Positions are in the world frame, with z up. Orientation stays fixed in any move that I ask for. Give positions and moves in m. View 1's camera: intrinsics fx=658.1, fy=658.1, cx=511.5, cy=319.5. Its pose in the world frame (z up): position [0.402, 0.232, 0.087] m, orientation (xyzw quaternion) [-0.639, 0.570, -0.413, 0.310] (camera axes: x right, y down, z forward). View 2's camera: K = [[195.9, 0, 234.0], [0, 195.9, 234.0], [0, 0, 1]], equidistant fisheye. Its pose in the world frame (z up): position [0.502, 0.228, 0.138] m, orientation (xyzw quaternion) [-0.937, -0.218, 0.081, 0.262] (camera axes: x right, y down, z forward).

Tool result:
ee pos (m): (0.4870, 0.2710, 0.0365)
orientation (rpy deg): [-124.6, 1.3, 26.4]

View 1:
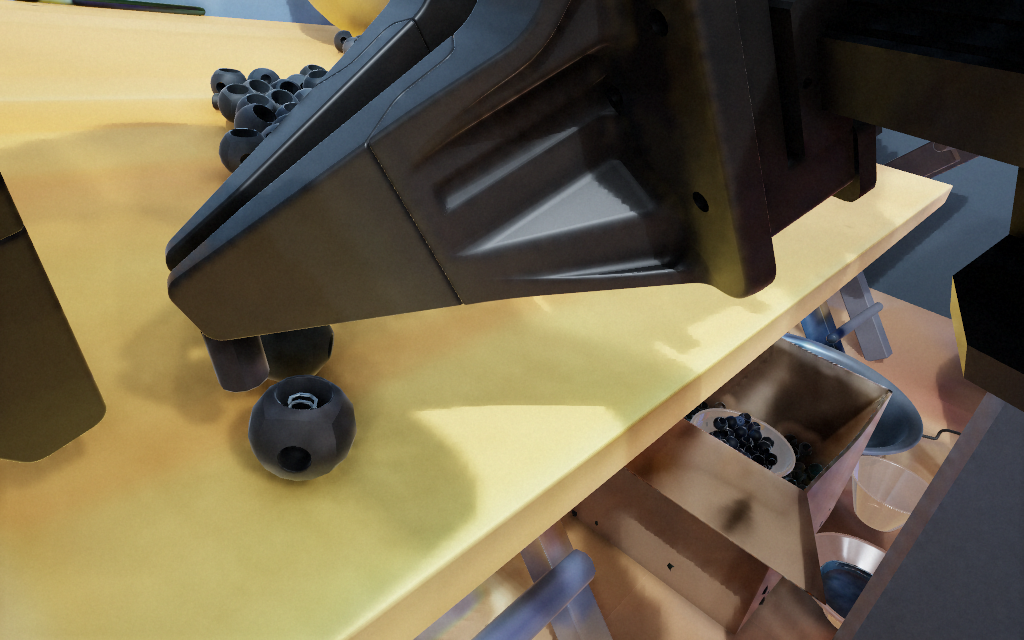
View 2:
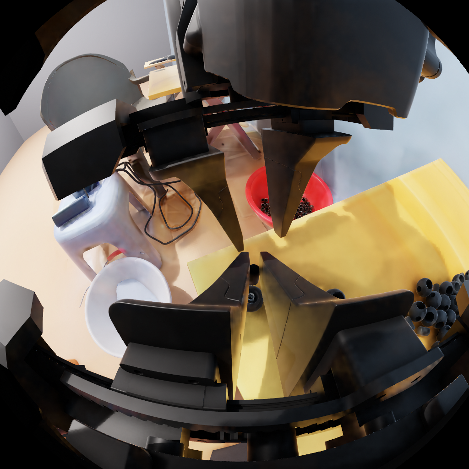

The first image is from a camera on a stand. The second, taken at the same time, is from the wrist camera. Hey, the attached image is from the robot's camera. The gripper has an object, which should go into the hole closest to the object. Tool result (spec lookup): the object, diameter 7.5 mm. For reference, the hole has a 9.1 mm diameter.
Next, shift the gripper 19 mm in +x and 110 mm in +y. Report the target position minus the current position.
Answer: (0.0190, 0.1100, 0.0000)
